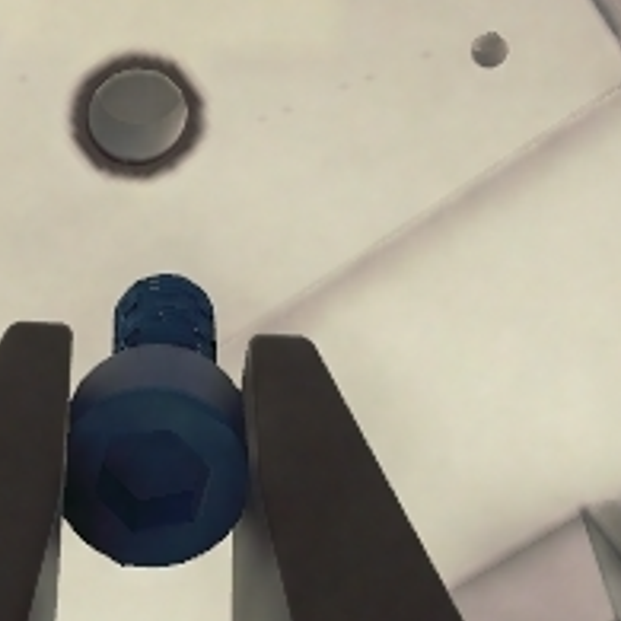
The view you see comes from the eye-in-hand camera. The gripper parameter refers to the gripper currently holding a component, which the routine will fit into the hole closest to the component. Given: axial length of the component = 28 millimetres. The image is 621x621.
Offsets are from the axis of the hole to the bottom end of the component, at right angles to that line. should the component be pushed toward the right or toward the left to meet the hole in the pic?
toward the left
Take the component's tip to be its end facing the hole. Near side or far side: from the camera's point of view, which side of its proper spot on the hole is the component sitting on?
Far side
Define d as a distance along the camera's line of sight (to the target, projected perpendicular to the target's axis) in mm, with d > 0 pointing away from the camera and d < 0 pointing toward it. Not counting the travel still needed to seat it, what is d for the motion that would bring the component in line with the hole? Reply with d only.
-4.2
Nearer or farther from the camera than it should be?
farther
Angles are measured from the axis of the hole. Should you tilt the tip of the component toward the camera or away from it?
toward
